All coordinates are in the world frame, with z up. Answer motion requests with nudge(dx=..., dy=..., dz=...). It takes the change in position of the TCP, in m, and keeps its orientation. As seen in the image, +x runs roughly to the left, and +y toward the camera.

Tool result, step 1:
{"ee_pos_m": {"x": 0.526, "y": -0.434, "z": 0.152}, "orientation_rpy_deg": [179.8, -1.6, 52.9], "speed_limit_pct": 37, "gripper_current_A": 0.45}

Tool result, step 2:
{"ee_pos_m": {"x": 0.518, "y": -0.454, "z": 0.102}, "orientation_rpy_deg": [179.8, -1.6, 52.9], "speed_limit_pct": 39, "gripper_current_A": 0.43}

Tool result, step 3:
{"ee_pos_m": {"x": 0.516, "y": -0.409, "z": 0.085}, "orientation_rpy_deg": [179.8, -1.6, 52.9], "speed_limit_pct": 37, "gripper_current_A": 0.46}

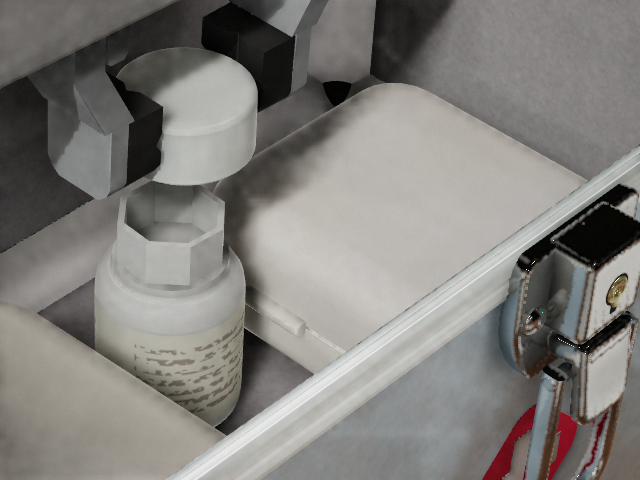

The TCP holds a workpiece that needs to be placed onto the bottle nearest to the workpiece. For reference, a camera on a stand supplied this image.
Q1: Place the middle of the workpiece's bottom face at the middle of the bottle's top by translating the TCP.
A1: nudge(dx=0.003, dy=-0.005, dz=-0.023)
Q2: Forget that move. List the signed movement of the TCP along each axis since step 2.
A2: {"x": -0.002, "y": 0.045, "z": -0.017}
